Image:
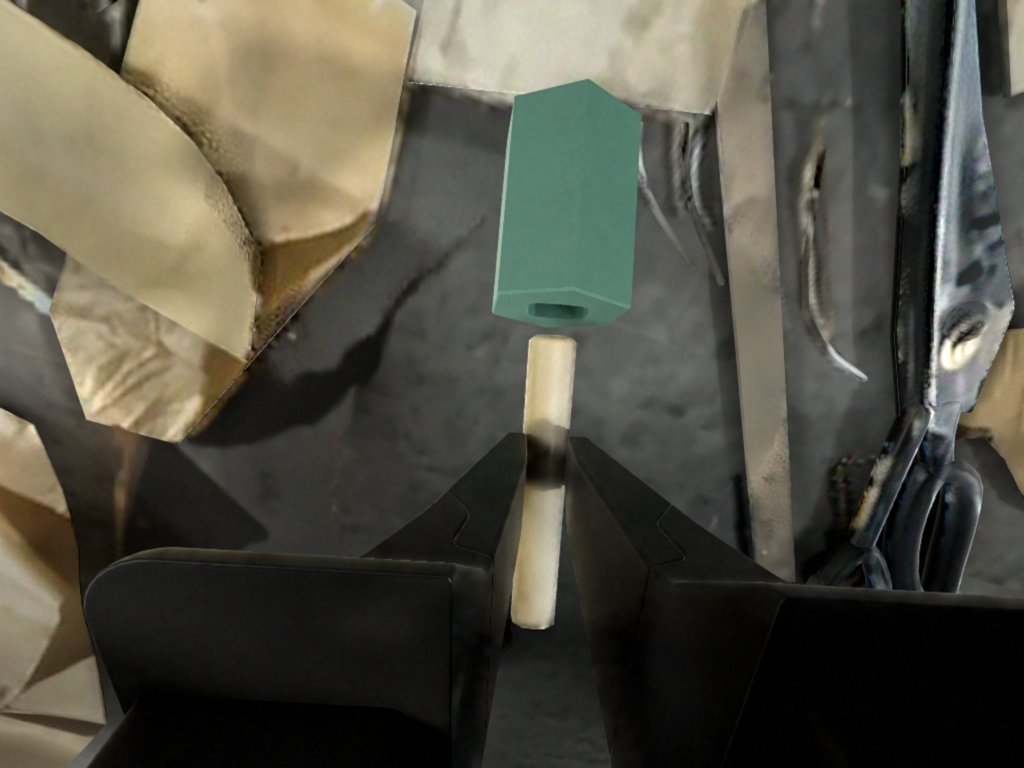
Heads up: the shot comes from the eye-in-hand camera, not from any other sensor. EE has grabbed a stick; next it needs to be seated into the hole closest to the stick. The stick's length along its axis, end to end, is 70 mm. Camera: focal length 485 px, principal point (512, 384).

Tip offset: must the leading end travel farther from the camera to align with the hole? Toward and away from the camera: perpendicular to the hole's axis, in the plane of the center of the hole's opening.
No
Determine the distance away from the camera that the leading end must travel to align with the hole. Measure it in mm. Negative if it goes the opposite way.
-6.4
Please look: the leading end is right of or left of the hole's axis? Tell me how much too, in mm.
Left, 0.4 mm
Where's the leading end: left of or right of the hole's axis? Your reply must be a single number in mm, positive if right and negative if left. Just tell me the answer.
-0.4
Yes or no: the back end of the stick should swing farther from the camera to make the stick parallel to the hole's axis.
No
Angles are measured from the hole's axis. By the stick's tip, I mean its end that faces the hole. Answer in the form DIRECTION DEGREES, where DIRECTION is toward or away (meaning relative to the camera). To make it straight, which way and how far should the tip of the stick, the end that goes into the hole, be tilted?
away 15.6
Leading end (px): (553, 335)
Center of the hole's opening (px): (557, 311)
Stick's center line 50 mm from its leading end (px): (537, 543)
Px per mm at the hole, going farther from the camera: 1.3
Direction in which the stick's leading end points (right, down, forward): [0.06, -0.99, -0.16]
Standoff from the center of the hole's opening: 3.9 mm
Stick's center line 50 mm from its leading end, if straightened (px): (536, 564)
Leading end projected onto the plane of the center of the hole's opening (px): (554, 319)
